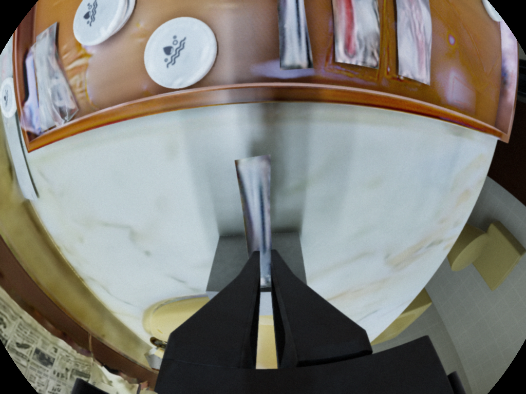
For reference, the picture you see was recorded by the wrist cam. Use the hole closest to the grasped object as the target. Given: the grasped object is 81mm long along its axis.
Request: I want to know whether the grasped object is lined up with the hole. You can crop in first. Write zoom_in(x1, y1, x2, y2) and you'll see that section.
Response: zoom_in(200, 190, 340, 330)
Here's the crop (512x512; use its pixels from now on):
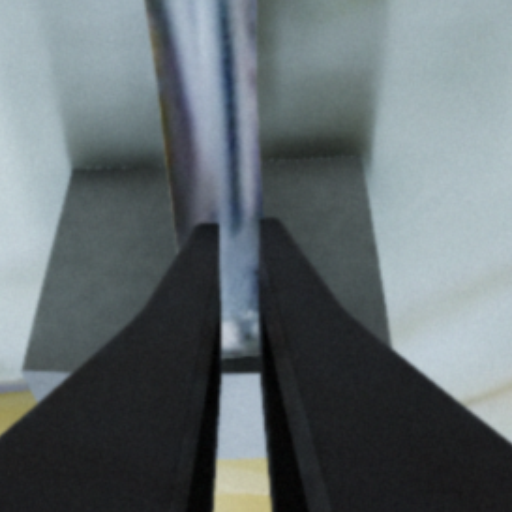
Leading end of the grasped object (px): (232, 359)
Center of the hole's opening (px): (233, 347)
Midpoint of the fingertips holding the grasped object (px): (239, 247)
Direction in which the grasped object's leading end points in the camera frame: [0.06, 0.94, 0.33]
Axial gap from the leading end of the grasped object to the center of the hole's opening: 3 mm
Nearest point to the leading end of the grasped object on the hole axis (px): (231, 338)
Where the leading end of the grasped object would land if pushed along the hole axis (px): (233, 368)
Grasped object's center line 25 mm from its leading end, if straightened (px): (218, 270)
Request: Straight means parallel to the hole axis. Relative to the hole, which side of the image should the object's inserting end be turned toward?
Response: Right
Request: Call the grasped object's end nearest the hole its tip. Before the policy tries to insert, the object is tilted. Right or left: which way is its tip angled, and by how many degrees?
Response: Left, 2 degrees
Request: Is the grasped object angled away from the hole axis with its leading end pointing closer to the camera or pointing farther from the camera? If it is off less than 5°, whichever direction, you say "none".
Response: Closer
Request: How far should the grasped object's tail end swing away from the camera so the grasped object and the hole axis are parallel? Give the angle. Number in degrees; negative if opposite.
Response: -12
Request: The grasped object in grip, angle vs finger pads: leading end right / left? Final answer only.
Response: Right
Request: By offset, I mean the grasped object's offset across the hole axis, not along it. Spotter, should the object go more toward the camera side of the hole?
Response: No
